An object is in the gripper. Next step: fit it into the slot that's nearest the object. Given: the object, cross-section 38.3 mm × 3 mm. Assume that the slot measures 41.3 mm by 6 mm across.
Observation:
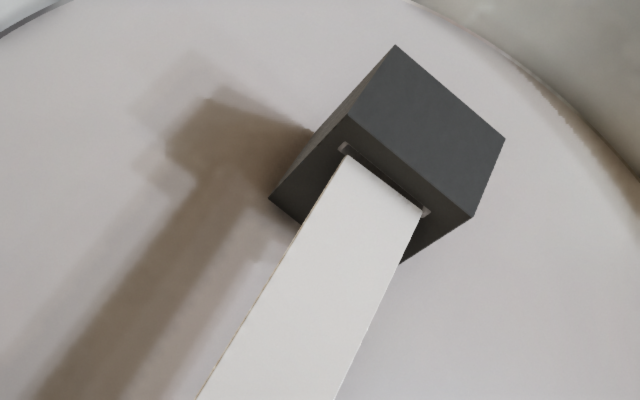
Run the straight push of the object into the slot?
Yes. It's lined up and straight, so guide it straight in.
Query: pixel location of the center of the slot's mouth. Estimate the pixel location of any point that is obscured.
(384, 180)
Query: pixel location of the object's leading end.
(384, 183)
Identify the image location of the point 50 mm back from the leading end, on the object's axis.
(333, 278)
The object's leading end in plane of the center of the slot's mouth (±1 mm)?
Yes
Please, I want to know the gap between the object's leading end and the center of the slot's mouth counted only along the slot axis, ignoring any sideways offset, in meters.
0.0009 m
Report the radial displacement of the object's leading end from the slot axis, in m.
0.0009 m
